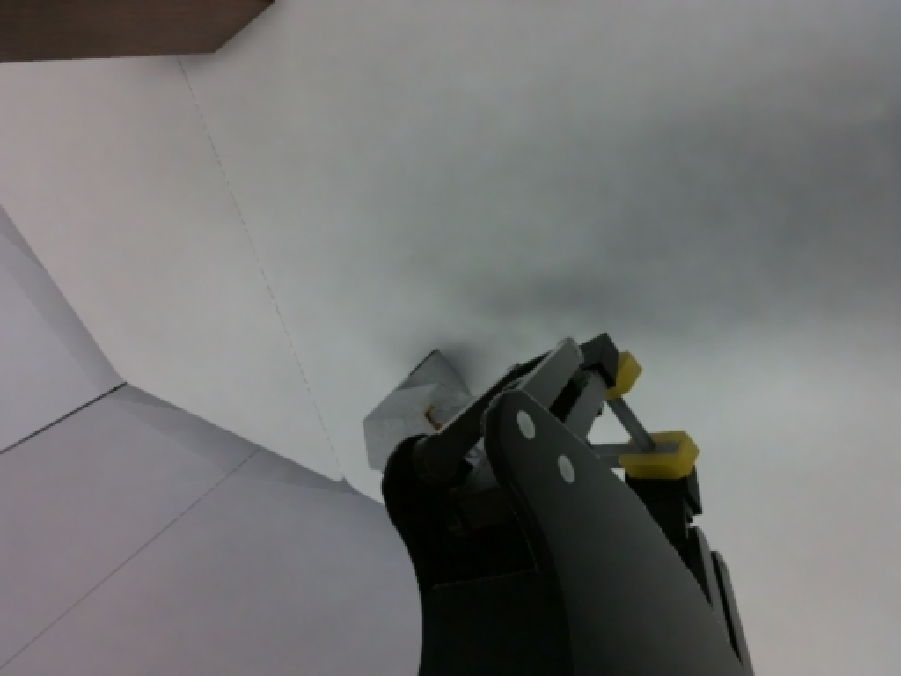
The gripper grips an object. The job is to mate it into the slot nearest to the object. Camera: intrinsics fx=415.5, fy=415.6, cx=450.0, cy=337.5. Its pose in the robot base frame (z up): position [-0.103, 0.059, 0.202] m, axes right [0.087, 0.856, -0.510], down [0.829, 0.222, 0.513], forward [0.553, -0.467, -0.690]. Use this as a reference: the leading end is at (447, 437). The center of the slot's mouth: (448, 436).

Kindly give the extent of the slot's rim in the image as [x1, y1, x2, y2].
[424, 405, 472, 467]

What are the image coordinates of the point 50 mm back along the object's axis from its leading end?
(505, 431)

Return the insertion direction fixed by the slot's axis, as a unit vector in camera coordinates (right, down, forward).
[-0.52, 0.18, 0.84]

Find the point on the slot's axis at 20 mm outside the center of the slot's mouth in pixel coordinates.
(469, 437)

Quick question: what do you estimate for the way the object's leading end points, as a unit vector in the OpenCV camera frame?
[-0.48, 0.25, 0.84]

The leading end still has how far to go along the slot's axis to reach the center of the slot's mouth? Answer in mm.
2.8 mm

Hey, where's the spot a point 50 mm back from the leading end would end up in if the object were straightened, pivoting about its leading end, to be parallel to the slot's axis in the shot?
(509, 438)

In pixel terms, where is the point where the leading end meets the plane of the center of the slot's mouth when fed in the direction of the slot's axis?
(445, 436)

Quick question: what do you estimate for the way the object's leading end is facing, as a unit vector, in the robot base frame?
[0.63, -0.75, -0.21]

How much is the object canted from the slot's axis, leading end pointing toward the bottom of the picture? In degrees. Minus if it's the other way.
4

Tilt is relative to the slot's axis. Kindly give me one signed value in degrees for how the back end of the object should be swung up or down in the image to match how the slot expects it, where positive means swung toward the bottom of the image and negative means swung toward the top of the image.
+4°

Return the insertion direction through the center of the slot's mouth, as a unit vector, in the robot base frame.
[0.57, -0.79, -0.22]

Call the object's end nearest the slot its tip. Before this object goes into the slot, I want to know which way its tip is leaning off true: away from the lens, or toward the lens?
Away from the lens

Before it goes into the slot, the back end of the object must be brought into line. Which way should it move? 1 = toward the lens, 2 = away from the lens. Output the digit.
2

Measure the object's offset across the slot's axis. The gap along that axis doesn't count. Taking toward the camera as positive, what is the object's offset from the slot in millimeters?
2.1 mm

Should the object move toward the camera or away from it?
away
